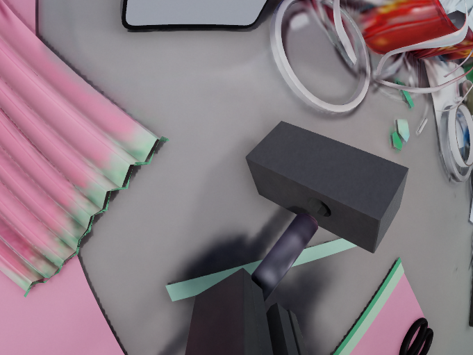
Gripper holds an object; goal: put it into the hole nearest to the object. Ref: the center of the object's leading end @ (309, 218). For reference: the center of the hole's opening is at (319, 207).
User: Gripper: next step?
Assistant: It's lined up and straight, so slide it straight in.

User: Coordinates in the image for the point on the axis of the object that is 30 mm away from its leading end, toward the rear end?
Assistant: (268, 273)

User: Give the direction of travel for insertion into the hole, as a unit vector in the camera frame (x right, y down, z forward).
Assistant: [0.61, -0.65, 0.46]

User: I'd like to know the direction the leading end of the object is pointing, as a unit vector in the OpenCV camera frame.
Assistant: [0.60, -0.65, 0.47]

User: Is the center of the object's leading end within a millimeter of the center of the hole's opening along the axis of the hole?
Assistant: no

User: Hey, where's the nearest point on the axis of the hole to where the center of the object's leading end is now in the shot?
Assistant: (310, 218)

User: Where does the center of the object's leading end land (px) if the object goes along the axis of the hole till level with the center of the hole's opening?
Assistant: (318, 207)

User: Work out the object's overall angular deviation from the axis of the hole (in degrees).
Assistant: 1 degree

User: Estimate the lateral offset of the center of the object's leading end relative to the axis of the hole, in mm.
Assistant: 0.2 mm
